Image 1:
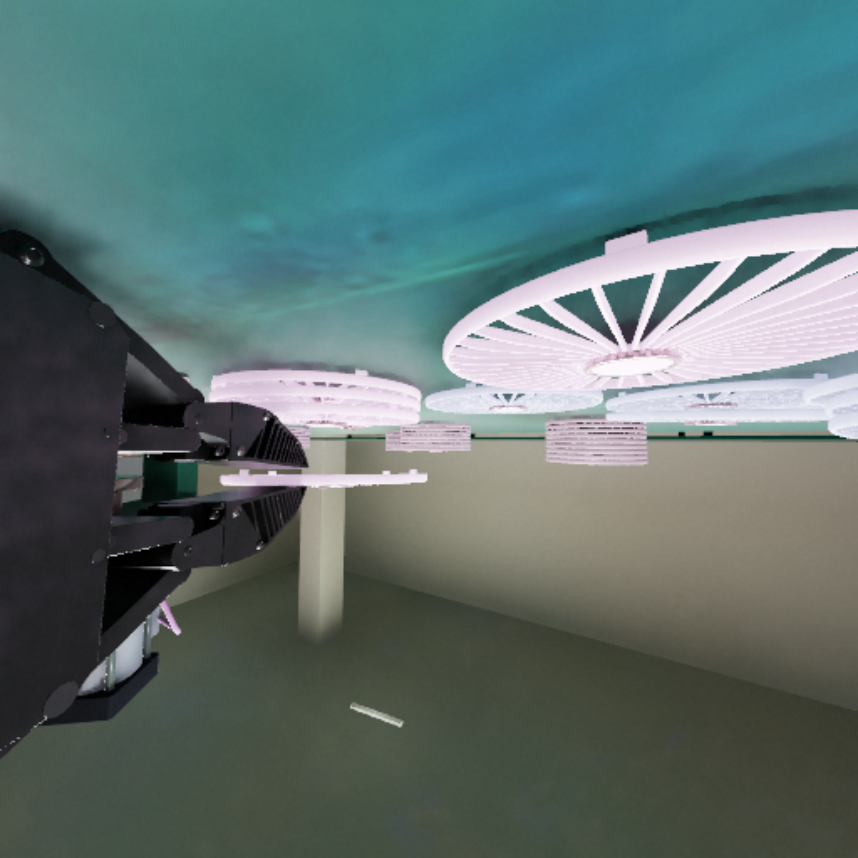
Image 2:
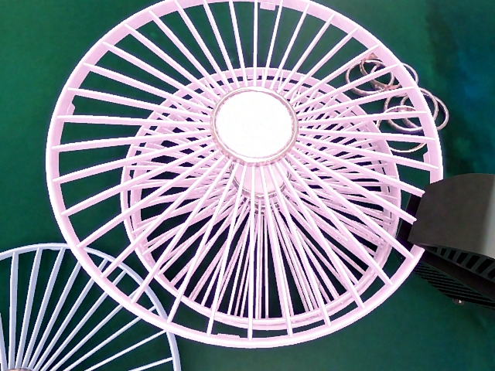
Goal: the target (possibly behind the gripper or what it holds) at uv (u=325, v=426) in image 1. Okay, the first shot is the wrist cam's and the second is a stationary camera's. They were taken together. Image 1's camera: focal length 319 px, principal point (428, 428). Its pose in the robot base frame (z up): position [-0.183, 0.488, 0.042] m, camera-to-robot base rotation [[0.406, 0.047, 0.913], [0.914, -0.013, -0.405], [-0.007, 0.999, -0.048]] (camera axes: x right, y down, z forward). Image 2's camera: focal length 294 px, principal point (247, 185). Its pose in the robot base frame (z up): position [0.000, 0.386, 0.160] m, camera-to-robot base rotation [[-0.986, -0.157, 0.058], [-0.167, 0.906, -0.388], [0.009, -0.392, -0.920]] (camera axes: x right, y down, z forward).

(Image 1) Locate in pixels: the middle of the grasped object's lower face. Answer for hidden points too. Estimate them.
(333, 470)

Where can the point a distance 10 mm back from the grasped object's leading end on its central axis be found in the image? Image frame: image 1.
(333, 484)

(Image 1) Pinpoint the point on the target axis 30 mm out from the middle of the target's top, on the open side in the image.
(324, 466)

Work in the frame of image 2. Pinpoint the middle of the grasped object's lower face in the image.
(251, 138)

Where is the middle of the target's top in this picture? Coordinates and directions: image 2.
(260, 167)

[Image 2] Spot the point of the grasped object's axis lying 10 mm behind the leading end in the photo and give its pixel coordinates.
(254, 125)

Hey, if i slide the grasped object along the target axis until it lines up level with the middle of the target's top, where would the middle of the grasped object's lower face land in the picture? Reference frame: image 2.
(250, 175)

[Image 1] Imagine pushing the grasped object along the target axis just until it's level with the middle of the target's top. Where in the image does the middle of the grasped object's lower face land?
(334, 426)

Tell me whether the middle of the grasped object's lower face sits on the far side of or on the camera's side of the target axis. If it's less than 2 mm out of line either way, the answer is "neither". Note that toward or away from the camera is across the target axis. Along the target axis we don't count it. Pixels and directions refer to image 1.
neither

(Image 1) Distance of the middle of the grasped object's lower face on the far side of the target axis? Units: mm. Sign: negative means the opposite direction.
0.1

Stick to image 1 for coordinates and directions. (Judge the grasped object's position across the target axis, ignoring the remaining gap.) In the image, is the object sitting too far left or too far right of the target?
Right

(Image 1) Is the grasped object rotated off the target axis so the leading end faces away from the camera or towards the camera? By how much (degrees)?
5° away

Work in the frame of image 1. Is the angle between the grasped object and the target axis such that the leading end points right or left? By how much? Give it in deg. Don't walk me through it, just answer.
1° right

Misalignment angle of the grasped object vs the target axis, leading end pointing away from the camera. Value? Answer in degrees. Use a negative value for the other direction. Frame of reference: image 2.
3

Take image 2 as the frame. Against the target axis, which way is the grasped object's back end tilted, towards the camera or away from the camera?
towards
